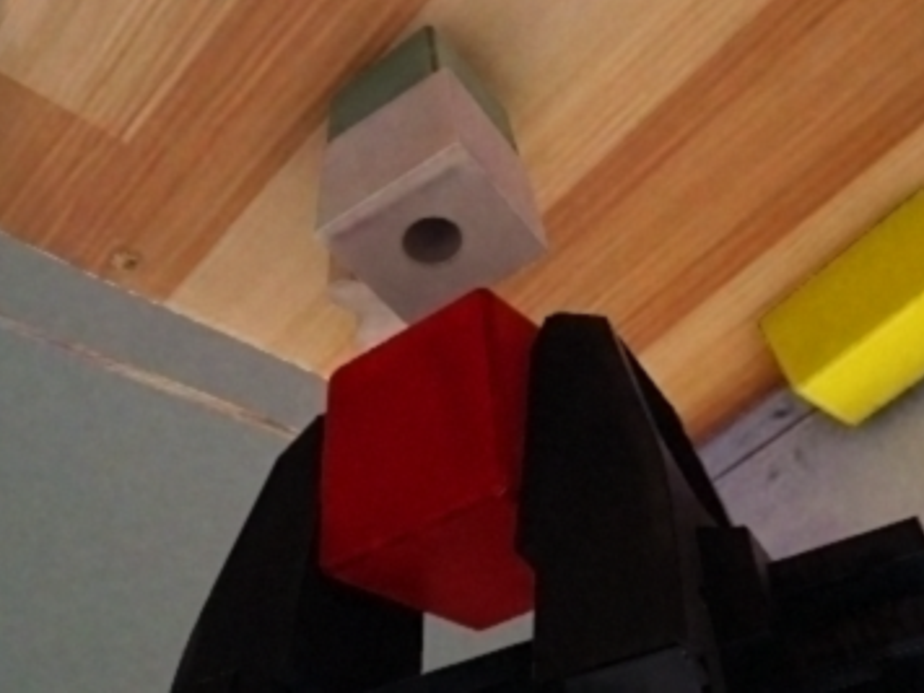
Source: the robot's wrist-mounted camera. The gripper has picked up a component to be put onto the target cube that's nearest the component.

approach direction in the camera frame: [-0.13, -0.57, 0.81]
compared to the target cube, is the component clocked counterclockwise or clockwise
counterclockwise
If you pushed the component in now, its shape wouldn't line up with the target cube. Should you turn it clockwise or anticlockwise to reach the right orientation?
Turn it clockwise.
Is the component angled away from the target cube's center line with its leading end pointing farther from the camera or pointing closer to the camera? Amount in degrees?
9° closer
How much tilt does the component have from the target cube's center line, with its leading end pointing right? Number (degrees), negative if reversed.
+3
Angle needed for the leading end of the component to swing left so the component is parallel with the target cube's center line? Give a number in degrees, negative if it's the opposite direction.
+3
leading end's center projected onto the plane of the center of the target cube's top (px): (454, 247)
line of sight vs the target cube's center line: 38°
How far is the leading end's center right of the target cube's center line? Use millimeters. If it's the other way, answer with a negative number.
+3.3
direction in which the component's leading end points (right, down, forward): [-0.09, -0.69, 0.72]
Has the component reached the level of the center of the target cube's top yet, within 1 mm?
no
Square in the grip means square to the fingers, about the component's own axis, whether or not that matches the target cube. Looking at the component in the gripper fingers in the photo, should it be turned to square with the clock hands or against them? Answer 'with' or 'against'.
with
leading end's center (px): (472, 372)
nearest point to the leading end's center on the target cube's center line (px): (448, 370)
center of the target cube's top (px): (435, 245)
